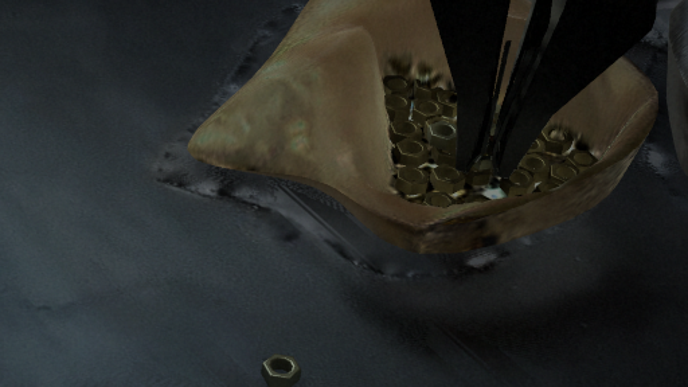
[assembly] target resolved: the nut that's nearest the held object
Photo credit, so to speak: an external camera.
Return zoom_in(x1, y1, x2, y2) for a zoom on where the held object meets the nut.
zoom_in(400, 120, 540, 260)
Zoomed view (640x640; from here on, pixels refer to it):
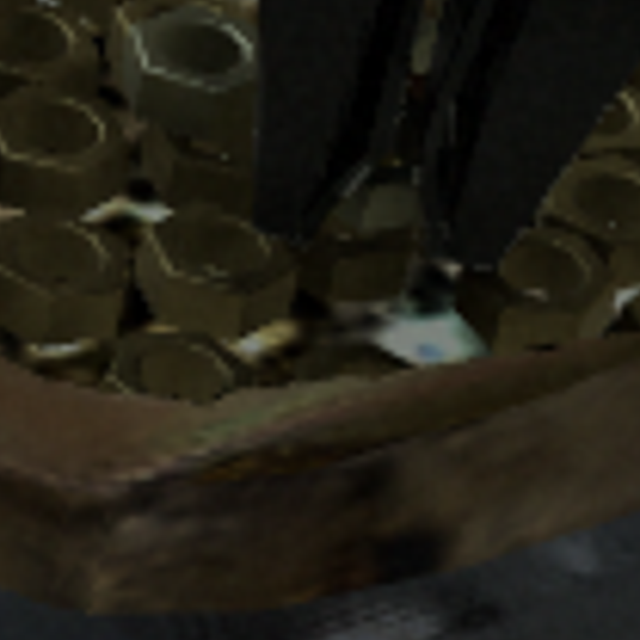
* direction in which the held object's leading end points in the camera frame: [-0.17, 0.69, 0.71]

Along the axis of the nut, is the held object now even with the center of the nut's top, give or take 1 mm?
no

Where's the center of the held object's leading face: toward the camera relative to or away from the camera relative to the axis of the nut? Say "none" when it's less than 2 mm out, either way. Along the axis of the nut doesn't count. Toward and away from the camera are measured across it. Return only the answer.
toward
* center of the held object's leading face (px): [368, 179]
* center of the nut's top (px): [350, 209]
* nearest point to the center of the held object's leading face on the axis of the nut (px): [366, 133]
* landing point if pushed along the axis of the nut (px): [352, 256]

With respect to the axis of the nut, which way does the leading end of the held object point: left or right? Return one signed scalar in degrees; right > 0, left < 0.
-3
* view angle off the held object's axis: 47°
